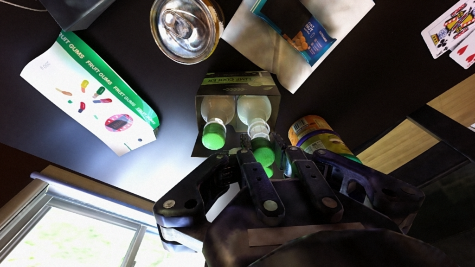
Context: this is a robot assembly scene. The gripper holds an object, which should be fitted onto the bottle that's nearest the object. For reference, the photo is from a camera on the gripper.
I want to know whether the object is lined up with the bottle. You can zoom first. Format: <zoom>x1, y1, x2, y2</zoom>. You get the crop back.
<zoom>200, 90, 300, 190</zoom>
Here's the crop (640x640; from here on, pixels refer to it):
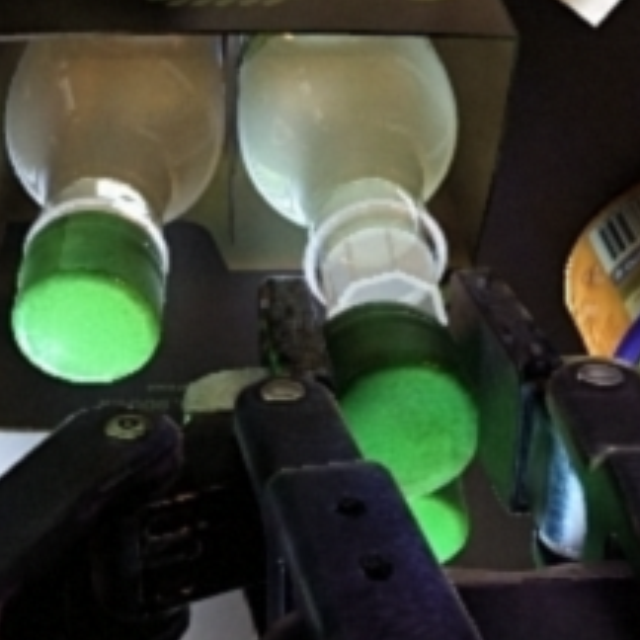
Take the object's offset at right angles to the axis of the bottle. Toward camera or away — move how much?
3 mm away from the camera.
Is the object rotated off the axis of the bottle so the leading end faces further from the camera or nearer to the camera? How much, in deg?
12° further
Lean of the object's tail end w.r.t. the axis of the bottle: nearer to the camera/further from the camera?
nearer
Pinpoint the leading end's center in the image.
(378, 373)
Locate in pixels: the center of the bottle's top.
(387, 319)
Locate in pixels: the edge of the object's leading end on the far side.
(393, 441)
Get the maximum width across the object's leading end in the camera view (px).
164
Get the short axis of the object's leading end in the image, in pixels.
142
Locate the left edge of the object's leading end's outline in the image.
(298, 392)
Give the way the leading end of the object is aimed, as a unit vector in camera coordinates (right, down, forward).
[-0.06, -0.39, 0.92]
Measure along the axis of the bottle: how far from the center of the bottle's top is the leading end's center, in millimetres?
17 mm
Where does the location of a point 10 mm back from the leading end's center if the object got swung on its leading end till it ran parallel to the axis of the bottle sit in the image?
(386, 417)
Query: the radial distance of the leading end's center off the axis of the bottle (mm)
4
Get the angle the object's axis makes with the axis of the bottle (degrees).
13
